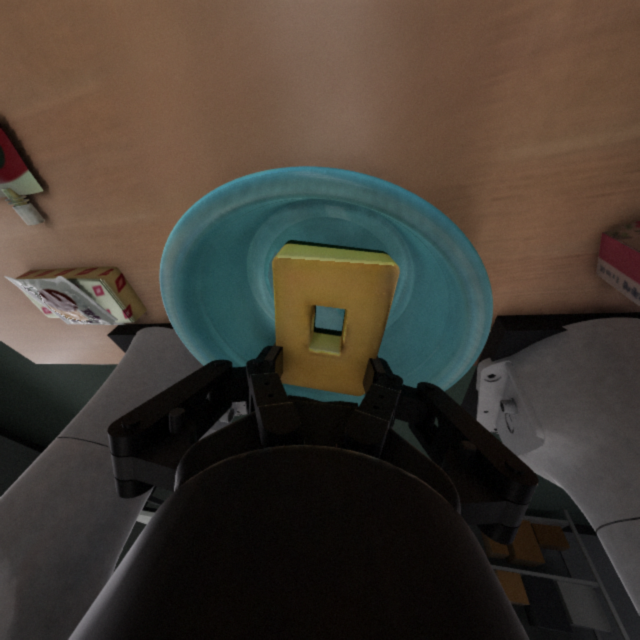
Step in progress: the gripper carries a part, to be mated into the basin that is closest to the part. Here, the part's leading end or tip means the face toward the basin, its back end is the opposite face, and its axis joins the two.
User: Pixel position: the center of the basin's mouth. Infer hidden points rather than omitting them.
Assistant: (316, 335)

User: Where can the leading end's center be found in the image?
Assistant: (330, 313)

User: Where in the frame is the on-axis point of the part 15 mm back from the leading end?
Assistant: (328, 325)

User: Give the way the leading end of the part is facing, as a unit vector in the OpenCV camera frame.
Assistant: [0.12, -0.55, 0.83]

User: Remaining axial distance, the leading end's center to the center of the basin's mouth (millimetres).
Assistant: 8.5 mm

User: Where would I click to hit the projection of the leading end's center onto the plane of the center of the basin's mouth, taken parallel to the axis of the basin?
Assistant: (331, 306)

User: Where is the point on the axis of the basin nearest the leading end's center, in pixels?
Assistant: (314, 342)

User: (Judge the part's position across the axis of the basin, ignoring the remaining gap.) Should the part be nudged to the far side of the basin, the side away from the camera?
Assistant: Yes

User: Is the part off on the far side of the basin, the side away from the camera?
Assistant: No

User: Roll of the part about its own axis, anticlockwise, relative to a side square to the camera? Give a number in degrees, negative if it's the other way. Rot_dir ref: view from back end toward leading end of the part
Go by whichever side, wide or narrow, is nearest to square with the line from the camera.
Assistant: 3

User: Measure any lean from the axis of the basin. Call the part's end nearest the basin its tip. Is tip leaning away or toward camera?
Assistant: away

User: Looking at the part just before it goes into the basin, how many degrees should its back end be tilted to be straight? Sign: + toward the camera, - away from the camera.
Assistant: -8°

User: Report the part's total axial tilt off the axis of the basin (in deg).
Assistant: 8
